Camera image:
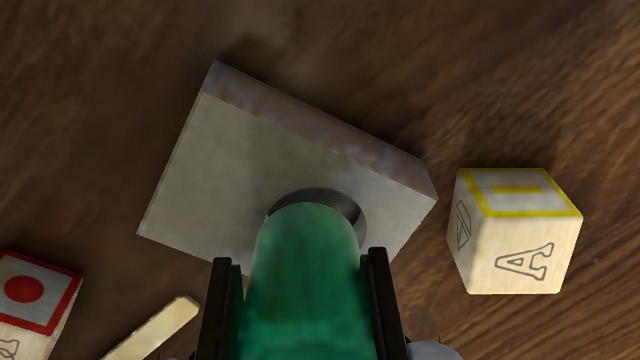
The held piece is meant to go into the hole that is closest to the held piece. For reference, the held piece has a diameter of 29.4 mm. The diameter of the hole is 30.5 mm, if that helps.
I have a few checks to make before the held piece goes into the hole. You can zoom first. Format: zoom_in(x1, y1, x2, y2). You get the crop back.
zoom_in(190, 110, 440, 360)
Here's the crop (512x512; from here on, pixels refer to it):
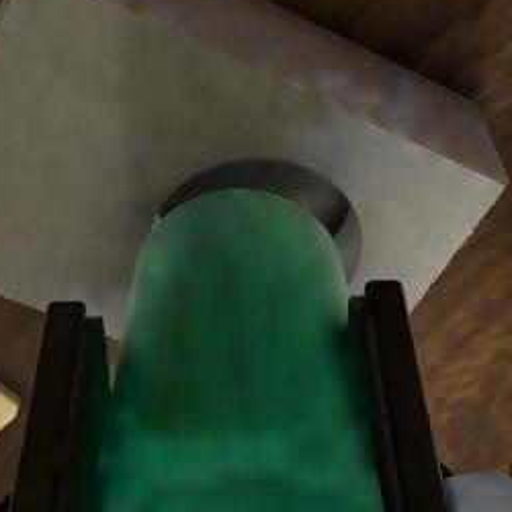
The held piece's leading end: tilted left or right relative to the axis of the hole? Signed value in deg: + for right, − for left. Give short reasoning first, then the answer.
Leading end at (239, 282)
30 mm back along its center line: (240, 409)
If it were straight, that would be at (242, 442)
The difference has a component of 0.6 px left
At about 8.72 px/mm, that's 0.6 / 8.72 = 0.1 mm
Its rear end leans asin(0.1 / 30) = 0° that way
Final answer: 0
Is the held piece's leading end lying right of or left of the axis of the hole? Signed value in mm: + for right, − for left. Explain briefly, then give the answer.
Leading end at (239, 282), hole at (256, 248)
Gap along the axis ≈ 5.8 mm
Pushed straight in, it lands at (238, 257)
Its miss has a component of 18.0 px left
Scale that way ≈ 6.94 px/mm
Offset = 18.0 / 6.94 = 2.6 mm
Final answer: -2.6
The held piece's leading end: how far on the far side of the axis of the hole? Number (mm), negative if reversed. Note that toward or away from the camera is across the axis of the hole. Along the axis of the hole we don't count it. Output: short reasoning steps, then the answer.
Leading end at (239, 282), hole at (256, 248)
Gap along the axis ≈ 5.8 mm
Pushed straight in, it lands at (238, 257)
Its miss has a component of 8.3 px away from the camera
Scale that way ≈ 5.63 px/mm
Offset = 8.3 / 5.63 = 1.5 mm
Final answer: +1.5
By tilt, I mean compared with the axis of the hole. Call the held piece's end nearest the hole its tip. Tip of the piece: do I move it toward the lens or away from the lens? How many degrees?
Toward the lens, 9°
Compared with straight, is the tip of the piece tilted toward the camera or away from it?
The tip is tilted 9° away from the camera.
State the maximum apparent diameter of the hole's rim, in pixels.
212 px
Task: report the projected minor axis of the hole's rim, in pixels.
172 px
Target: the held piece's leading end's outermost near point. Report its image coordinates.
(235, 185)
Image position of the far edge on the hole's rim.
(258, 330)
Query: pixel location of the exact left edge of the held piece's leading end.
(133, 285)
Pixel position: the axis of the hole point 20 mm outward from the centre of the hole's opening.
(260, 341)
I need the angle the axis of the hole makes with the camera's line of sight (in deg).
36 degrees
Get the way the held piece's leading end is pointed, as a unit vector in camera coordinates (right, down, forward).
[-0.03, -0.36, 0.93]
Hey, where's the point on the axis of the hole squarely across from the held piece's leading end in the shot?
(257, 273)
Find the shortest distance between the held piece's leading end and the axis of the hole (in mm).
3.0 mm
